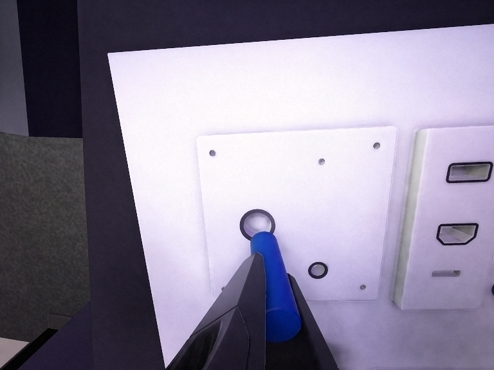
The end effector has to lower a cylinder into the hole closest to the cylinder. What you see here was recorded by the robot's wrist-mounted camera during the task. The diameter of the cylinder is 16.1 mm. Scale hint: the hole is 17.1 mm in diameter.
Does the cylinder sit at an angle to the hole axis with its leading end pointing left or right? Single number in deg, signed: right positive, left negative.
-3
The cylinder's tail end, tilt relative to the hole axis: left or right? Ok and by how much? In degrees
Right, 3°
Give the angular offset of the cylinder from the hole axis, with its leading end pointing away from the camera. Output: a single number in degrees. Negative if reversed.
-4
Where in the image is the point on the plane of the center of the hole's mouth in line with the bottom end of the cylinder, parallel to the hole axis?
x=263, y=238
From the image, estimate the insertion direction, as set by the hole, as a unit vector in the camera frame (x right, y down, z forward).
[0.04, -0.22, 0.98]
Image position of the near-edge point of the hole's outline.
x=256, y=212
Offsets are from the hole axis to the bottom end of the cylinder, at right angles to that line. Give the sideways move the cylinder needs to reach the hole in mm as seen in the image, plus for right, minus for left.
-3.1 mm
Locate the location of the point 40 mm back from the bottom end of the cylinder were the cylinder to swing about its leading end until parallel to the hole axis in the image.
x=268, y=296
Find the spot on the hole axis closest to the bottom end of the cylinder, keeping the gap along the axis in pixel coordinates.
x=257, y=229
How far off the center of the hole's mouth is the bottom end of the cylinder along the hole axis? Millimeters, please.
5.2 mm
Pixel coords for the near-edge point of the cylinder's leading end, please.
x=262, y=230
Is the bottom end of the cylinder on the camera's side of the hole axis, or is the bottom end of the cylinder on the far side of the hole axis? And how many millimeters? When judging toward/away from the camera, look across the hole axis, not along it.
Far side, 8.7 mm
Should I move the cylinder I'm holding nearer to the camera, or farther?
I should move it nearer.
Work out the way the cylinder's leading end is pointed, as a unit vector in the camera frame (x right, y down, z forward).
[-0.02, -0.29, 0.96]
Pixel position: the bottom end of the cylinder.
x=263, y=242
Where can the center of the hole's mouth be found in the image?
x=257, y=225
